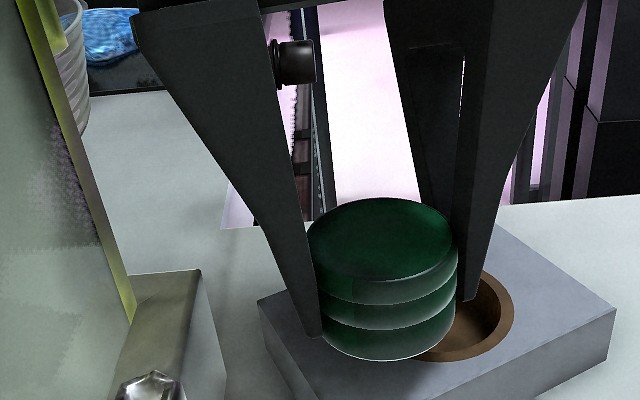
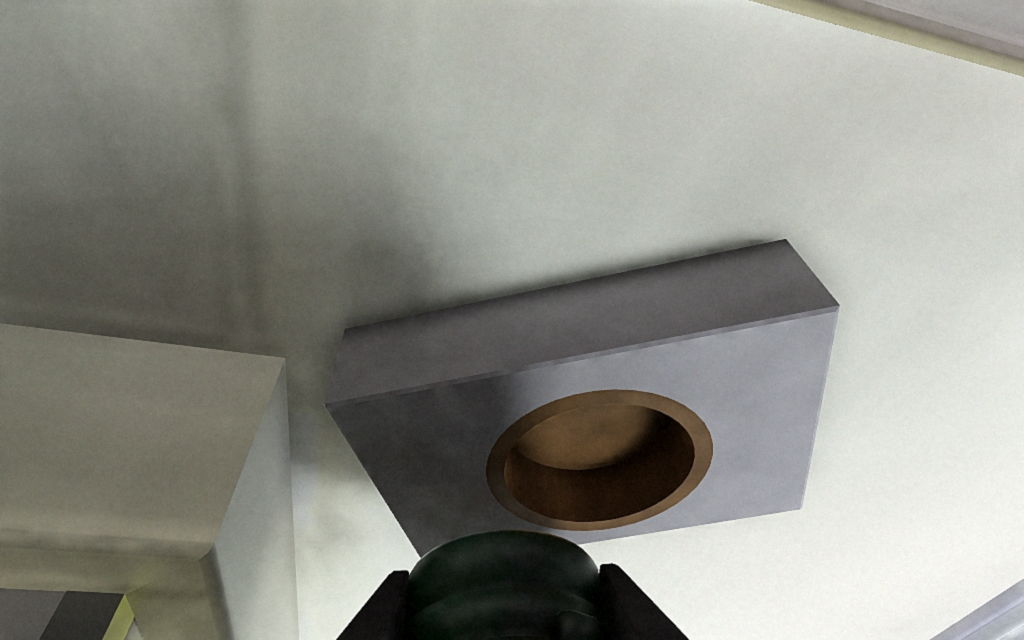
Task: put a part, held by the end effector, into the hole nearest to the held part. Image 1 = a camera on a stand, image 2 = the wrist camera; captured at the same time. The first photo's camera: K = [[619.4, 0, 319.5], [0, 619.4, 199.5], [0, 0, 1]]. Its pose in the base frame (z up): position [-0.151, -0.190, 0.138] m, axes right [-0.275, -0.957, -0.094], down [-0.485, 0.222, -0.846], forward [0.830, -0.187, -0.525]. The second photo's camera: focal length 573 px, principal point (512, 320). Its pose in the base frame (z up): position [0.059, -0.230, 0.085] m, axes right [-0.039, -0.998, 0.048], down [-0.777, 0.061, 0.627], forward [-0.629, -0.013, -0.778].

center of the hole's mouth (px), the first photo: (434, 304)
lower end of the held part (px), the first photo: (382, 310)
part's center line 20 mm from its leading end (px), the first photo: (379, 243)
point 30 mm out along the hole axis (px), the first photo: (434, 214)
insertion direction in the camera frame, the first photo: [0.09, 0.85, 0.52]
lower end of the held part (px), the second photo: (503, 580)
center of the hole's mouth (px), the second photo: (599, 468)
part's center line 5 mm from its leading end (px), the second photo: (504, 608)
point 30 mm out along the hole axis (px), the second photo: (632, 637)
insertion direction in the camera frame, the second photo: [-0.05, -0.63, 0.78]
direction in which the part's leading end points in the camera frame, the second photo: [-0.05, -0.62, 0.78]
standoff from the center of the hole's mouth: 14.3 mm
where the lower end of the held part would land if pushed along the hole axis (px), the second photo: (500, 510)
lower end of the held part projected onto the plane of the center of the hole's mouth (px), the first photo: (385, 352)
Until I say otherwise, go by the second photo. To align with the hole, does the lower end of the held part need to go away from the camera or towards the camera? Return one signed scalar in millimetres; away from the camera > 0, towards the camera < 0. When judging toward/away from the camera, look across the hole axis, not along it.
-10.4
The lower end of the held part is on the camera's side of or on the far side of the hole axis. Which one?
far side
